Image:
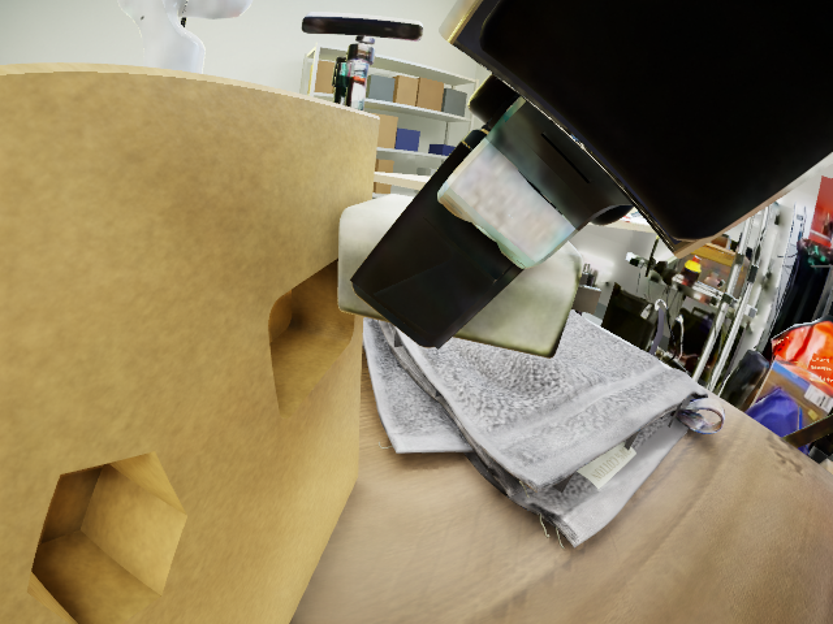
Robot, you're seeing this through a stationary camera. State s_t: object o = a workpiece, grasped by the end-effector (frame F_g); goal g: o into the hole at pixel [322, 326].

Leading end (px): x=363, y=245
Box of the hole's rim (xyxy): [266, 244, 358, 432]
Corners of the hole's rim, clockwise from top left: x=266, y=306, x=358, y=244, x=353, y=337, x=280, y=432
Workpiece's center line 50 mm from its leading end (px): x=562, y=286
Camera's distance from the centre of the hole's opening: 7.8 cm
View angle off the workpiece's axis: 71.5°
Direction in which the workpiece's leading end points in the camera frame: [-0.97, -0.21, 0.14]
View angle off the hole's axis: 67.6°
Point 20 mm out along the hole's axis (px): x=414, y=346
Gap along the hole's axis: 0.000 m
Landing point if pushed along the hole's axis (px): x=362, y=245
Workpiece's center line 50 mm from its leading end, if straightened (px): x=562, y=282
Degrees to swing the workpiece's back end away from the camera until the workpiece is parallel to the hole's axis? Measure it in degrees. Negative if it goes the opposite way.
-0.2
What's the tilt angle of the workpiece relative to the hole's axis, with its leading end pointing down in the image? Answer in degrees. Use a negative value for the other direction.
-1.3
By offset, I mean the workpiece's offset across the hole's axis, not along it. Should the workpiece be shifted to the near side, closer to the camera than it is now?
Yes
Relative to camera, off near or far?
Far
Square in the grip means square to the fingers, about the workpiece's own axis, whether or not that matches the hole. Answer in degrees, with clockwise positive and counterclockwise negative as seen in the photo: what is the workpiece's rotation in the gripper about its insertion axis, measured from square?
+7.2°
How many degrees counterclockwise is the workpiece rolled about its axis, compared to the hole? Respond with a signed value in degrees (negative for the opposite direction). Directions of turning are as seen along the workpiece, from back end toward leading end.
-0.4
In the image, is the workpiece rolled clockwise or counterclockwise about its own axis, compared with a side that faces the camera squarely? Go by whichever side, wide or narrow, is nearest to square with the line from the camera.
Counterclockwise
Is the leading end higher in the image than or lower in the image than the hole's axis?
Higher
